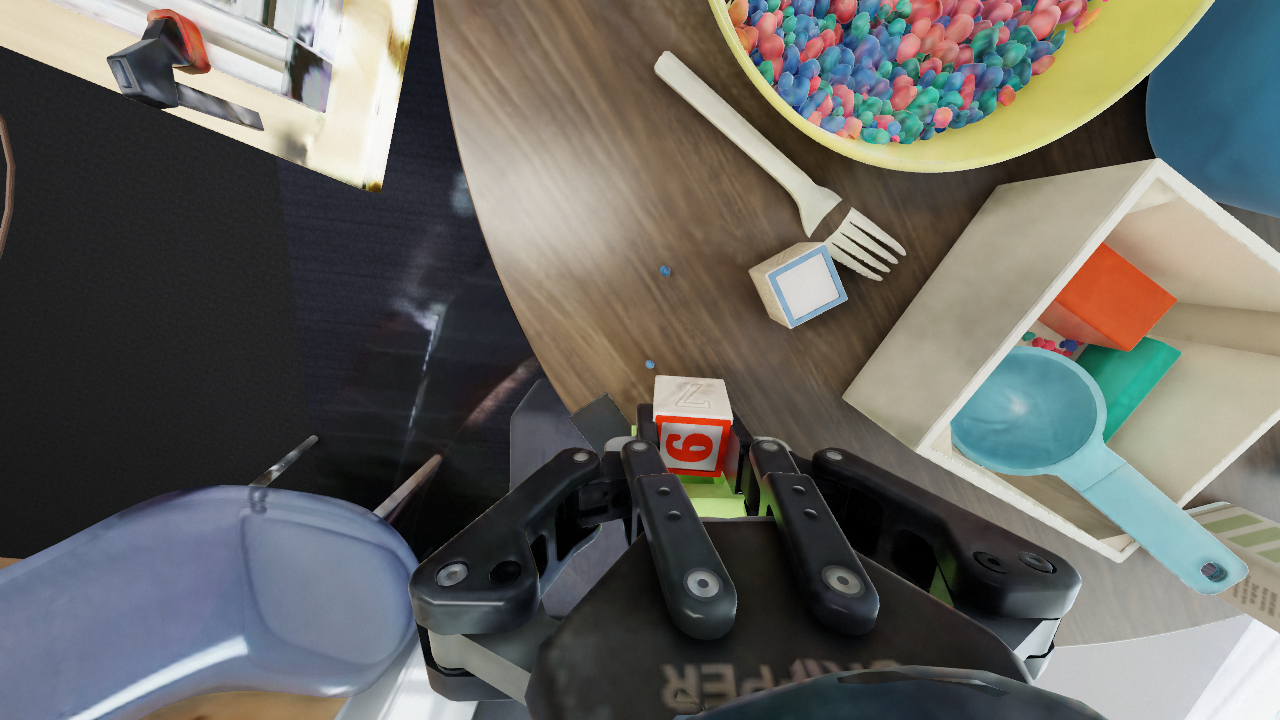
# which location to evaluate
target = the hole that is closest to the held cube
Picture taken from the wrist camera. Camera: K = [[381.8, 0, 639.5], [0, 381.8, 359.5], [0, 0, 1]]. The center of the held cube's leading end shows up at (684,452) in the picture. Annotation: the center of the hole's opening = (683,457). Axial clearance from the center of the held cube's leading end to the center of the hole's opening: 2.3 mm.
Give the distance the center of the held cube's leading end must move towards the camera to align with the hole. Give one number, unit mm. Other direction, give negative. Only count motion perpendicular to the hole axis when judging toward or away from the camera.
0.7

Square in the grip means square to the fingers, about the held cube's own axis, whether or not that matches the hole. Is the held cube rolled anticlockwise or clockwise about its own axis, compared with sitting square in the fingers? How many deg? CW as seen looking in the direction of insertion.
Clockwise, 6°

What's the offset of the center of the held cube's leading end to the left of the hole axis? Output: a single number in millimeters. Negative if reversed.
0.1

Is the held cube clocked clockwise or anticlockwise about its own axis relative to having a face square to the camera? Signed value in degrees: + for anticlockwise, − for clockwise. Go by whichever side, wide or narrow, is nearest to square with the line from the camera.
7

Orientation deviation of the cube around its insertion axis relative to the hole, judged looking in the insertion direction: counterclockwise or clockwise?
clockwise

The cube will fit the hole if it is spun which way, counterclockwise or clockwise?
counterclockwise

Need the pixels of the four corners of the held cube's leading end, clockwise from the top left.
(651,428), (714,433), (722,479), (648,474)

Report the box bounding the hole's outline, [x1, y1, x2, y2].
[647, 434, 726, 484]

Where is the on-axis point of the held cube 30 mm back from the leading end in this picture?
(690,395)

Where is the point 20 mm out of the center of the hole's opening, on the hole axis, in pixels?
(687,420)

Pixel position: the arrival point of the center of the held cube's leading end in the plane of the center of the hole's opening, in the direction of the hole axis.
(683,456)

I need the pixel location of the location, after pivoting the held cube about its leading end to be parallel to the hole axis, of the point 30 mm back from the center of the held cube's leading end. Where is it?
(690,395)

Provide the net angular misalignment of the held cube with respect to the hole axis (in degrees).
1°
